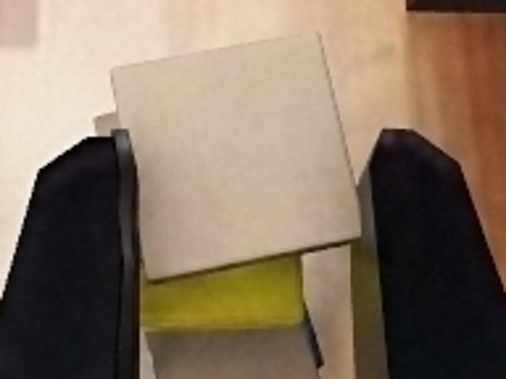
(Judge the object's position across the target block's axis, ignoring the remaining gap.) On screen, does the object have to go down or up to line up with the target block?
Down
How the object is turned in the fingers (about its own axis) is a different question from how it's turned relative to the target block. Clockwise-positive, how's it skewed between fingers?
-11°
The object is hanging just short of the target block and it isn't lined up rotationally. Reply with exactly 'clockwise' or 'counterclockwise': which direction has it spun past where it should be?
counterclockwise
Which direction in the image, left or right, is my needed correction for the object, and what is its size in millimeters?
Left, 3 mm
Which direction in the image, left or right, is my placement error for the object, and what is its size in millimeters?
Right, 3 mm
